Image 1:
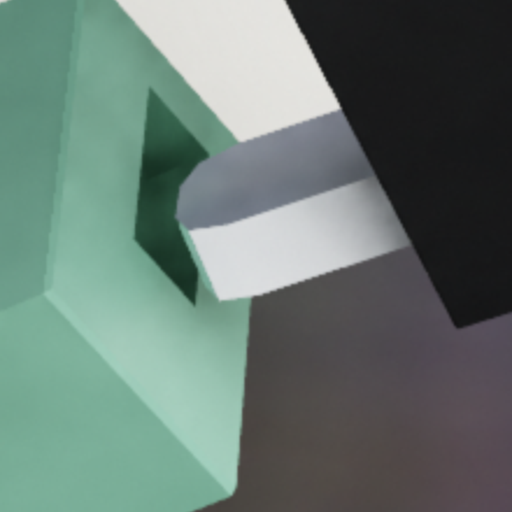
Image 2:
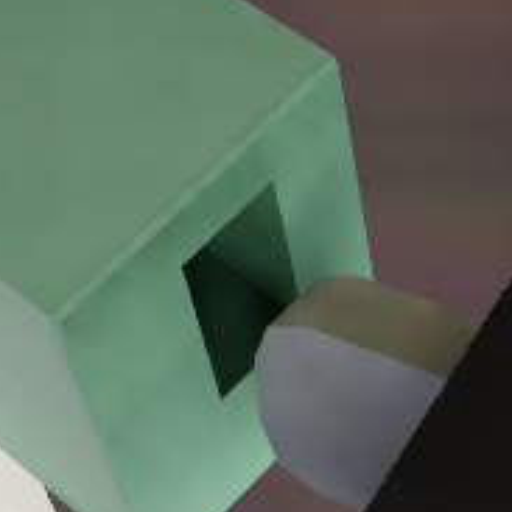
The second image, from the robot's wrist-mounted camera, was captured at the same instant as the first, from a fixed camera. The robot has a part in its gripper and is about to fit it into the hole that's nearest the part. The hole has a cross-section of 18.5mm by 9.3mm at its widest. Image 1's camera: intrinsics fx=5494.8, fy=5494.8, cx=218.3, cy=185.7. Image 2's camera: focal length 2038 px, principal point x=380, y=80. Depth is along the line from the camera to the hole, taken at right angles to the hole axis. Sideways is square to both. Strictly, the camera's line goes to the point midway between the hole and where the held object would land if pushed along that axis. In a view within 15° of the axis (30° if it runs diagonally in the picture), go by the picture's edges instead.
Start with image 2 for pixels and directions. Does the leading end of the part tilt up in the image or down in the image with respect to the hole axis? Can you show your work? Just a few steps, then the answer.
Leading end at x=282, y=364
10 mm back along its center line: x=396, y=408
If it were straight, that would be at x=383, y=437
The difference has a component of 31.6 px up in the image
At about 13.85 px/mm, that's 31.6 / 13.85 = 2.3 mm
Its rear end leans asin(2.3 / 10) = 13° that way, so its leading end points down in the image
Answer: down
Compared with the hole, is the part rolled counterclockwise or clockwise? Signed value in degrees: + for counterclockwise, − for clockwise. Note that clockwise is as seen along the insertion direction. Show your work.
Across its leading end, its midline runs from x=256, y=390 to x=308, y=339
Matched to the hole, that would run from x=258, y=399 to x=306, y=330
So it's rolled about 17° clockwise
Answer: -17
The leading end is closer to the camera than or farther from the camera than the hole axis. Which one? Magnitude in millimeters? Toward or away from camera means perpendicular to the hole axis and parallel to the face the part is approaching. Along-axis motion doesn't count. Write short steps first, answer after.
Image 2: leading end at x=282, y=364, hole at x=246, y=294
Image 1: leading end at x=192, y=236, hole at x=172, y=195
Let g be the gap along the axis, d the offset away from image 2's camera, and s the offset downward in image 2
s ≈ 2.6 mm
In image 2 it looks 5.3 mm out along the axis: 0.89 g + 0.46 d = 5.3
In image 1 it looks 3.8 mm across the axis (down is positive): 0.85 d - 0.52 s = 3.8
Solving: g = 2.8 mm, d = 6.1 mm
Answer: 6.1 mm farther
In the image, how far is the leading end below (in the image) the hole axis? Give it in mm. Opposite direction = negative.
+2.6
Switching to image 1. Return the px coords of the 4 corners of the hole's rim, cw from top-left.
x=149, y=85, x=208, y=153, x=195, y=307, x=133, y=239
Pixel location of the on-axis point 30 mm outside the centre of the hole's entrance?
x=476, y=65
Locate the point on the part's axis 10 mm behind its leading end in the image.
x=304, y=199
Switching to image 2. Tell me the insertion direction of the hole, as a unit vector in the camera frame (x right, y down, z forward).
[-0.75, -0.47, 0.46]
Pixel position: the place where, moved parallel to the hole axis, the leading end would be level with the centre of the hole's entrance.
x=255, y=344
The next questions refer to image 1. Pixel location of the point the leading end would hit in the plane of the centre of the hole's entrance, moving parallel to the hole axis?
x=164, y=248
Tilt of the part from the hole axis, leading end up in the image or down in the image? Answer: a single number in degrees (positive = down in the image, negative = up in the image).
-4
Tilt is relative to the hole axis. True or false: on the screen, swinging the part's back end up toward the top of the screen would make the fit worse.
False
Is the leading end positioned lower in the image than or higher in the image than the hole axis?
lower
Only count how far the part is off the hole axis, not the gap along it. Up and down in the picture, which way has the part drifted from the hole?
Down
